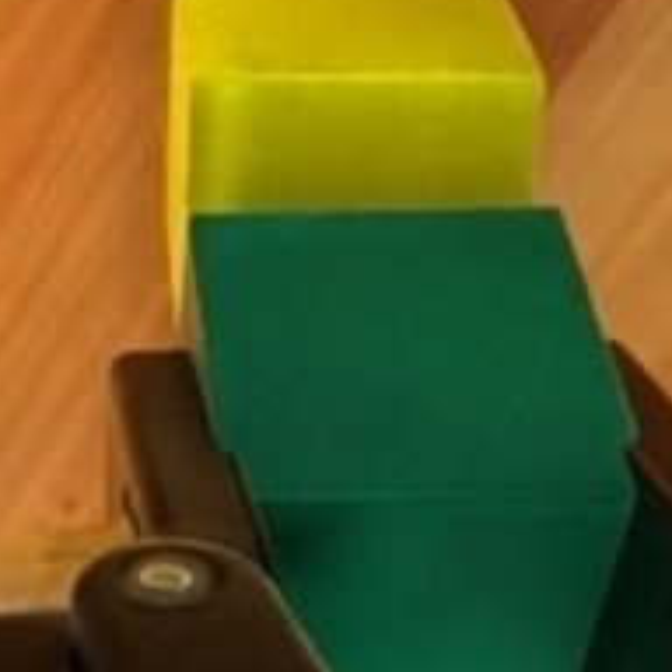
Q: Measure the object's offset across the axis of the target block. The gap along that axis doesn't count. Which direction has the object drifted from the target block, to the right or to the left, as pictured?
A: It has drifted to the left.
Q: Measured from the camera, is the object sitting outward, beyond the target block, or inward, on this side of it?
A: Outward
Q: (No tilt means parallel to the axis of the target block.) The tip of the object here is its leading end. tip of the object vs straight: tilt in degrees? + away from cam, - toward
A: -15.1°
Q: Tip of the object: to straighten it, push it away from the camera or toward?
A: Away
